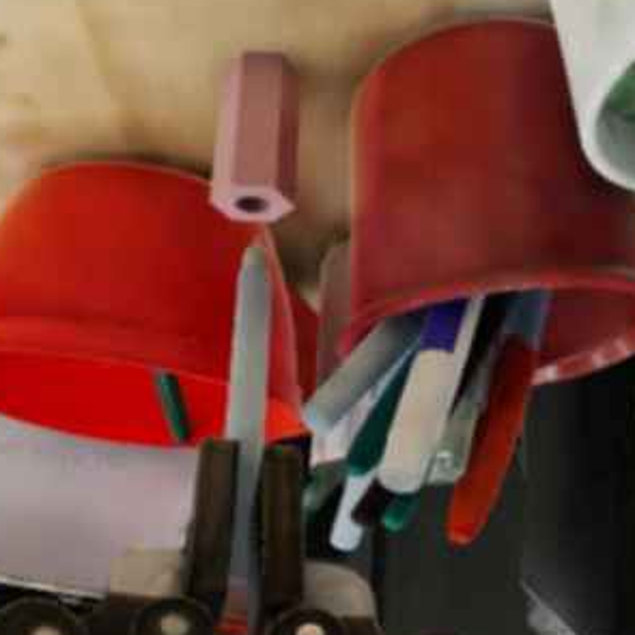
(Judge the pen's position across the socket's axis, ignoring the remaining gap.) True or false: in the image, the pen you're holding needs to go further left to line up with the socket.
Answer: True
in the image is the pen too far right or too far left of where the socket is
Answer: too far right
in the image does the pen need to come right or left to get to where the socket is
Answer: left
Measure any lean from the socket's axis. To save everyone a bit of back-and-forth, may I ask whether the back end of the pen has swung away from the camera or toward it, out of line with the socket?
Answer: Toward
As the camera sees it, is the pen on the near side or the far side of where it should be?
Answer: the near side
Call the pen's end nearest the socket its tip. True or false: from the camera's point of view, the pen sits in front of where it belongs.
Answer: True
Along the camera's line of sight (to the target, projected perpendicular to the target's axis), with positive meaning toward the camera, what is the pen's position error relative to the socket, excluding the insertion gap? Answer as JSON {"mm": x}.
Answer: {"mm": 2.0}
